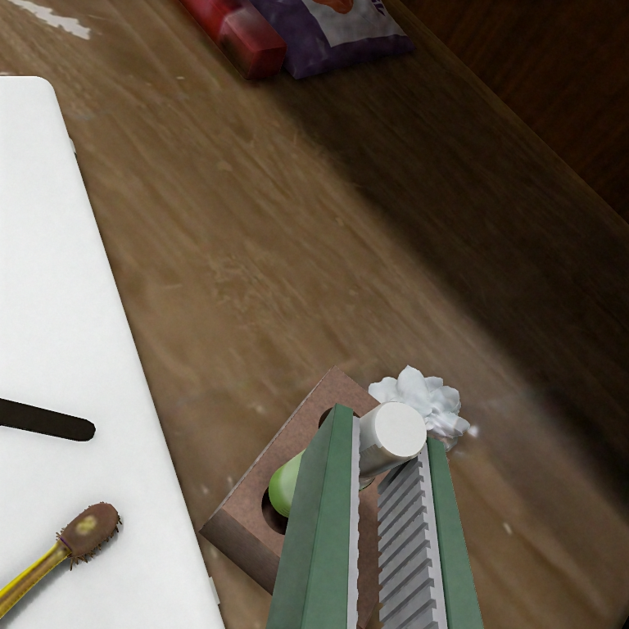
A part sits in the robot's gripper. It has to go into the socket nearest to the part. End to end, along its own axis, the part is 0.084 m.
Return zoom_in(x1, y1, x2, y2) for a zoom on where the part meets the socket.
zoom_in(240, 430, 370, 560)
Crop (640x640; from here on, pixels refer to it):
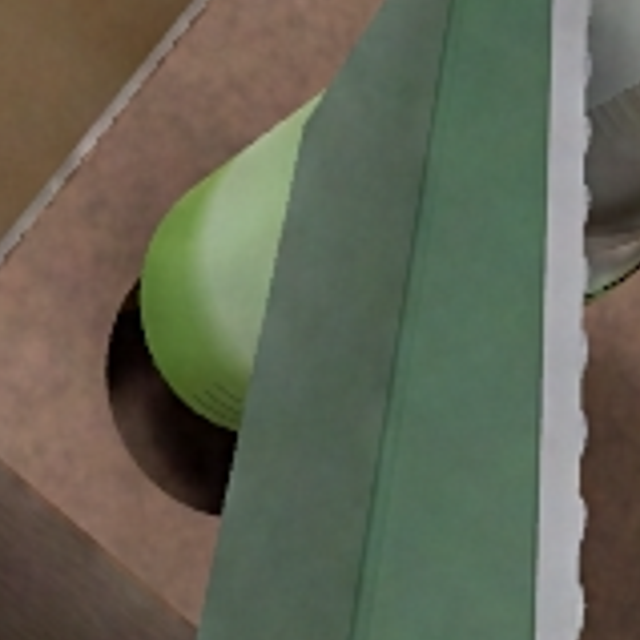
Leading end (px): (258, 302)
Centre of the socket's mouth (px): (243, 372)
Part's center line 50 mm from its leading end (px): (506, 154)
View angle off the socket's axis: 21 degrees
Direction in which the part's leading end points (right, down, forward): [-0.33, 0.44, 0.83]
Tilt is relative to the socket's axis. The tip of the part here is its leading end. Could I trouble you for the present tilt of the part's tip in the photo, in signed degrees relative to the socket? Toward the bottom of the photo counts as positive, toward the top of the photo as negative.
-4°
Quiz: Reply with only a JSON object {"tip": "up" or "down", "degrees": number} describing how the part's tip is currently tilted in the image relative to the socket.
{"tip": "up", "degrees": 4}
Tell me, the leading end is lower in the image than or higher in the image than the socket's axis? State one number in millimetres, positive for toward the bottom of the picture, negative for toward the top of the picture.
-4.3
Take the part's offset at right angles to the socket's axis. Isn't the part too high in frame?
Yes
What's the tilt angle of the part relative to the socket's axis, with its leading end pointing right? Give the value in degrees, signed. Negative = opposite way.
1
